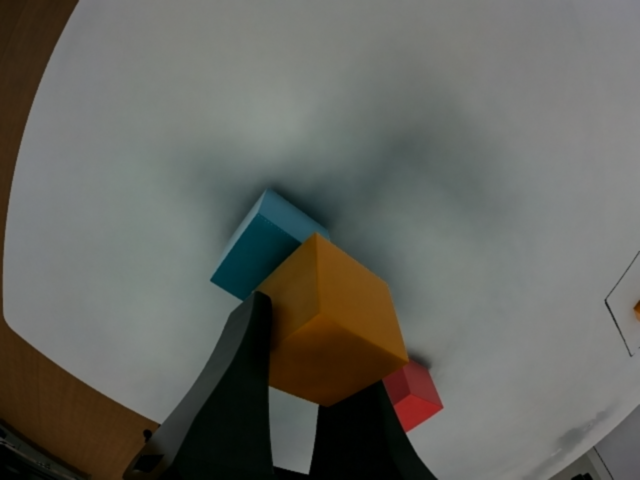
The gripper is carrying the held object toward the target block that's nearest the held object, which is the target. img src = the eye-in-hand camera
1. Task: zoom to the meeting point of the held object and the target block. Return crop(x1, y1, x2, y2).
crop(190, 120, 510, 440)
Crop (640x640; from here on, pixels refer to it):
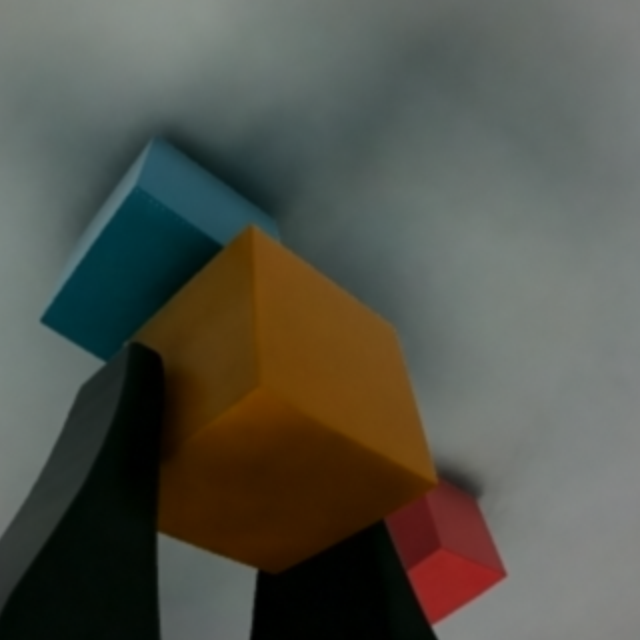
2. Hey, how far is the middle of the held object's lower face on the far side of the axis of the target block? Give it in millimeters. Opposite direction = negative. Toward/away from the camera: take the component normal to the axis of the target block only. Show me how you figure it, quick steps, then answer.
Leading end at (259, 336), target block at (160, 310)
Gap along the axis ≈ 8.4 mm
Pushed straight on, it lands at (256, 314)
Its miss has a component of 2.9 px farther from the camera
Scale that way ≈ 3.95 px/mm
Offset = 2.9 / 3.95 = 0.7 mm
Answer: 0.7
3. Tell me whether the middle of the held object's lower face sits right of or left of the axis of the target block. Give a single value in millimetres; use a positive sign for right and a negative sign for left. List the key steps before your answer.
Leading end at (259, 336), target block at (160, 310)
Gap along the axis ≈ 8.4 mm
Pushed straight on, it lands at (256, 314)
Its miss has a component of 96.2 px right
Scale that way ≈ 4.65 px/mm
Offset = 96.2 / 4.65 = 20.7 mm
Answer: 20.7
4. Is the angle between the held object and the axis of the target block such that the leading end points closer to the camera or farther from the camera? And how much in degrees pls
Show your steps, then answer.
Leading end at (259, 336)
30 mm back along its center line: (265, 455)
If it were straight, that would be at (270, 436)
The difference has a component of 20.5 px farther from the camera
At about 4.25 px/mm, that's 20.5 / 4.25 = 4.8 mm
Its rear end leans asin(4.8 / 30) = 9° that way, so its leading end points closer to the camera
Answer: closer, 9 degrees
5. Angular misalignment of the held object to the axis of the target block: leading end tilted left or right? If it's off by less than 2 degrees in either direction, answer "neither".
neither
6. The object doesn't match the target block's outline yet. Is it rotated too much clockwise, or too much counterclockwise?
It's rotated too much clockwise.
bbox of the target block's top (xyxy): [35, 184, 294, 411]
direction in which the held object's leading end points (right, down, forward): [-0.04, -0.56, 0.83]
